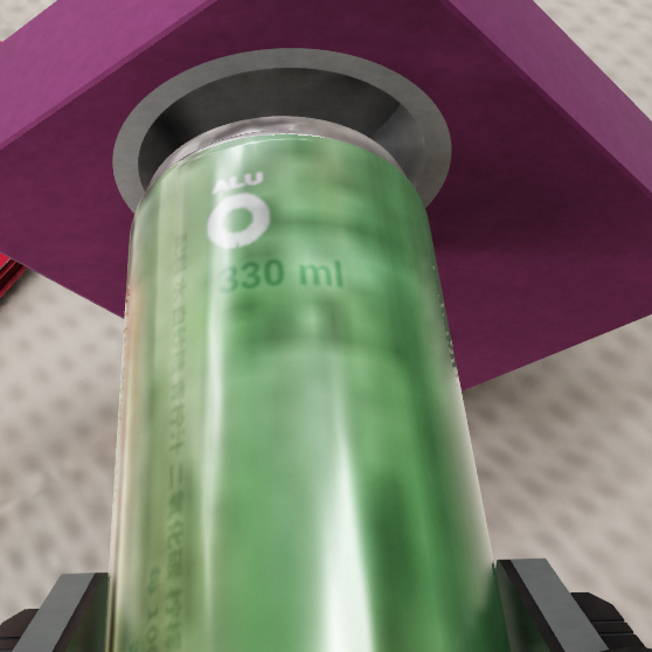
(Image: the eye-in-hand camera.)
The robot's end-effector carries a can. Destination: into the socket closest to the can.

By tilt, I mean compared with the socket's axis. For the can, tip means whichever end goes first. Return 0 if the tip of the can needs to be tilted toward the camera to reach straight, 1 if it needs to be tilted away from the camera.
0
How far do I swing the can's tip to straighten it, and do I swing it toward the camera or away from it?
2.9°, toward the camera
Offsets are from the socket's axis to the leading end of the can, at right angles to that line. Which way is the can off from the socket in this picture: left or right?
left
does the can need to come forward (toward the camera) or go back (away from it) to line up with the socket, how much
back, 4 mm
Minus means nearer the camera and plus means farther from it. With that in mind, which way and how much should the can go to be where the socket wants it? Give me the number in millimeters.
+4 mm
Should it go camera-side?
No.
